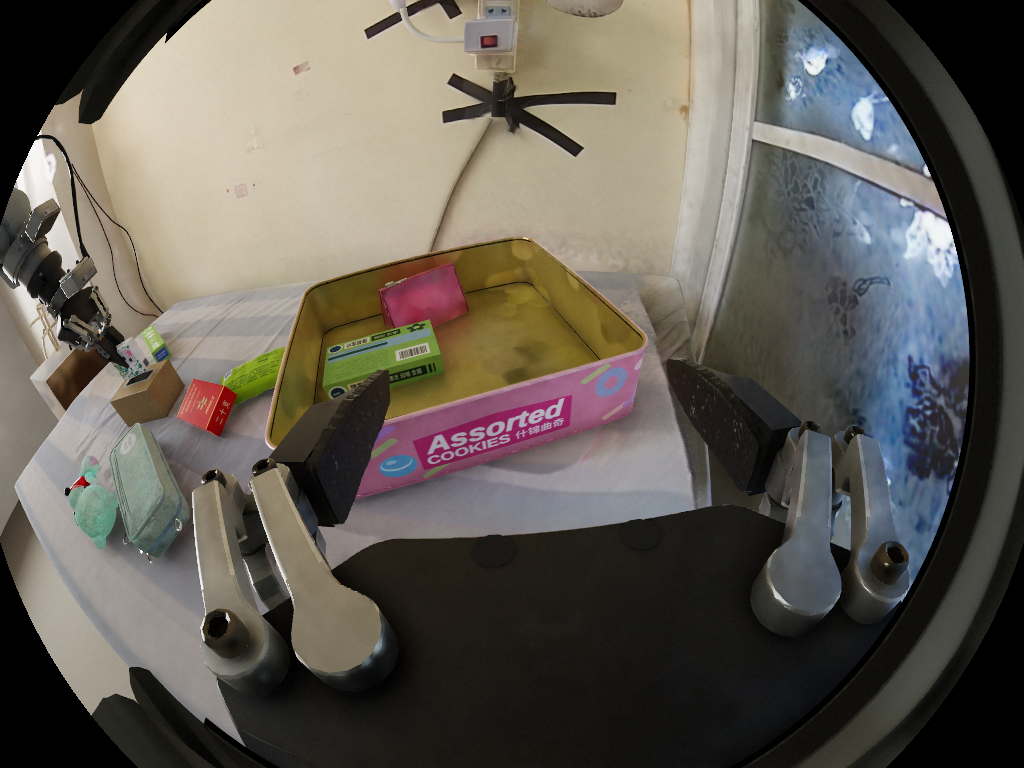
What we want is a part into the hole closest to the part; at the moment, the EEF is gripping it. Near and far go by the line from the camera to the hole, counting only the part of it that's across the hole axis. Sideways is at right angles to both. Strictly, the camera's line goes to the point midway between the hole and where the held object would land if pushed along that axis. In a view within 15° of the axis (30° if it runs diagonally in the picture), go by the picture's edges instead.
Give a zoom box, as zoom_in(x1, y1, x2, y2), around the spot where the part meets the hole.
zoom_in(70, 300, 170, 400)
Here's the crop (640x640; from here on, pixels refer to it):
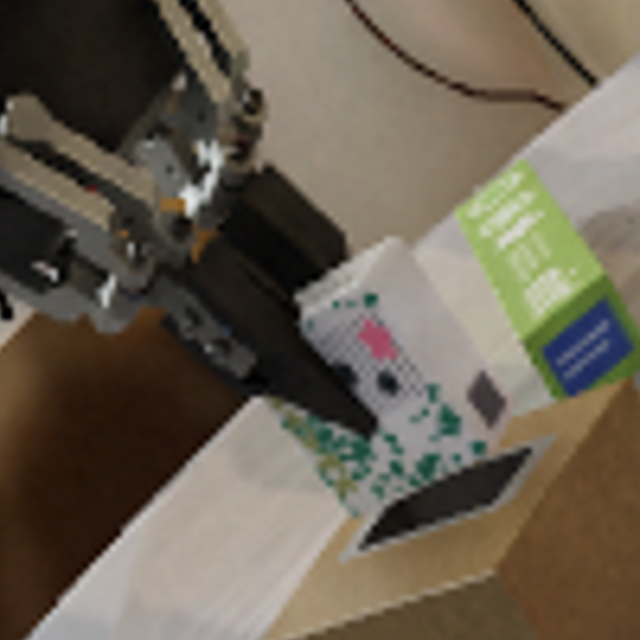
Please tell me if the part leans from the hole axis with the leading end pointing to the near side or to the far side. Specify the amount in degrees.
far side, 2 degrees
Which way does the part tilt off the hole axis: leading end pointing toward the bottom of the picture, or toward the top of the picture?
up
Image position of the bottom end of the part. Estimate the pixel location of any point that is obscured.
(435, 465)
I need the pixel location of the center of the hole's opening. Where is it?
(442, 498)
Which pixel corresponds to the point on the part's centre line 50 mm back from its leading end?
(312, 296)
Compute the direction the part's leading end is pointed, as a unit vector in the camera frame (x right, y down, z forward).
[0.06, 0.68, 0.73]
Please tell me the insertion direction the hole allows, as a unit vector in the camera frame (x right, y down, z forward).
[0.06, 0.75, 0.66]
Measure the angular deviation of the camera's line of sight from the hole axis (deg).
73 degrees
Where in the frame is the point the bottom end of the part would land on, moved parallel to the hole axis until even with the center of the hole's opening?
(454, 494)
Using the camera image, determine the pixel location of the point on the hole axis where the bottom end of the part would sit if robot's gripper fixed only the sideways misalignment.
(424, 470)
